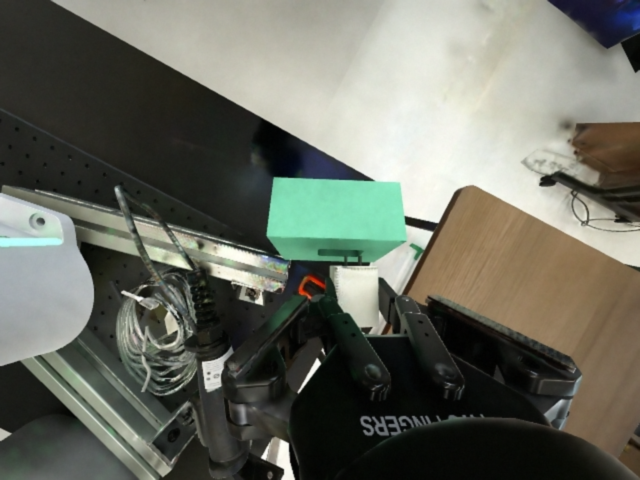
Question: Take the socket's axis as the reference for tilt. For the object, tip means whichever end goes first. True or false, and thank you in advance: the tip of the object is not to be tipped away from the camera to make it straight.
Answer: False

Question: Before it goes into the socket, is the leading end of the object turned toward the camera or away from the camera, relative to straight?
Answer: toward

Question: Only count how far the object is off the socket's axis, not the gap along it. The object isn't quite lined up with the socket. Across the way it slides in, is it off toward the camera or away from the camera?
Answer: toward

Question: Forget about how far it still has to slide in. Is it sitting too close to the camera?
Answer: Yes

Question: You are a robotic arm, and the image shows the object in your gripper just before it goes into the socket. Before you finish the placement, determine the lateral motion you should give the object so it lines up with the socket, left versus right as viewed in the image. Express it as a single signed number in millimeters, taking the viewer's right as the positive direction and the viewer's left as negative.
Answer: -11.9 mm

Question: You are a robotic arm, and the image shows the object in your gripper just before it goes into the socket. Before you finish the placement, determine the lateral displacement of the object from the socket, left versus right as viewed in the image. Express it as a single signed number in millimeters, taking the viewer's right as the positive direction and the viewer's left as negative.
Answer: +11.9 mm

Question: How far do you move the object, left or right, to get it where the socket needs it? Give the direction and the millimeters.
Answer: 11.9 mm left
